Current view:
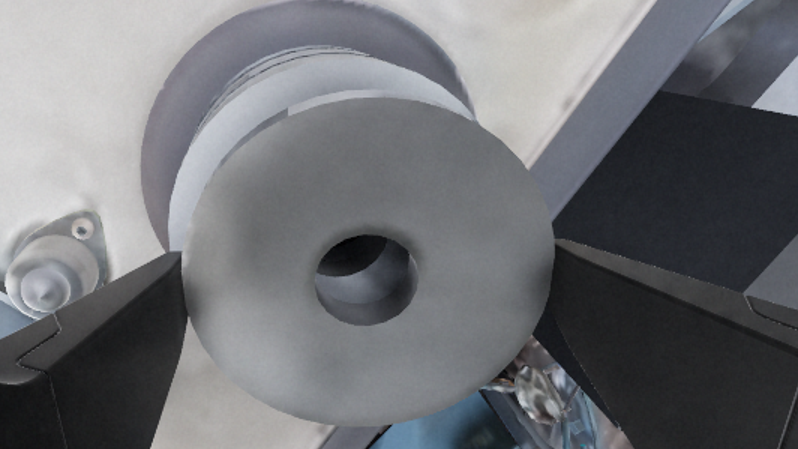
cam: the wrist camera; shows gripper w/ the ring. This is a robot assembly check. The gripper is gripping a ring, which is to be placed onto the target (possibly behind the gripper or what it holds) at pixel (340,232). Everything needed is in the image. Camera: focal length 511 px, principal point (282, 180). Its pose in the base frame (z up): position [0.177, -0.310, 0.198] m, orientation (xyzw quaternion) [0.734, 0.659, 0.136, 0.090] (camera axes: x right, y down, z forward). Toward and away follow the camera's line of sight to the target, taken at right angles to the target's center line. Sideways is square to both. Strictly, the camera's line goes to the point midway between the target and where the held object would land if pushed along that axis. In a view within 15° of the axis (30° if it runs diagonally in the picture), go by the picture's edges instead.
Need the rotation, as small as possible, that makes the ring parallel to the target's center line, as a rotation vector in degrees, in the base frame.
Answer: [-5, -1, 0]
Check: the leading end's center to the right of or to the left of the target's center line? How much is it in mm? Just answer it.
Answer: 1.2 mm right
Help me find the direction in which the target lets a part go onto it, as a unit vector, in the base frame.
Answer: [0.00, 0.00, -1.00]
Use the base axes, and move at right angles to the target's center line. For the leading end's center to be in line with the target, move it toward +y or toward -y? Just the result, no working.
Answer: -y
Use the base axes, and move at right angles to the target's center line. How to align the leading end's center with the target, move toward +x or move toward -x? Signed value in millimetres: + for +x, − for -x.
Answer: -5.5
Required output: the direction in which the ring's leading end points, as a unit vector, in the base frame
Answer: [-0.01, 0.09, -1.00]
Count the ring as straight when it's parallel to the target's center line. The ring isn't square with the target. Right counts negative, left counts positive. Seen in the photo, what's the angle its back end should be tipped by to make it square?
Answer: -5°
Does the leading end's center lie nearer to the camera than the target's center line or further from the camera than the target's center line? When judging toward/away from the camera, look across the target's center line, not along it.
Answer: further
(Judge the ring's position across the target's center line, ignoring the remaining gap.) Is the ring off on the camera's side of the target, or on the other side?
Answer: the other side
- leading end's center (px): (360, 262)
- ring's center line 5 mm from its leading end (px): (364, 273)
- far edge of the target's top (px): (400, 358)
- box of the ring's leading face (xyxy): [189, 90, 535, 399]
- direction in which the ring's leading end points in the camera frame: [0.01, -0.33, 0.94]
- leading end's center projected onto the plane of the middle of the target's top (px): (356, 253)
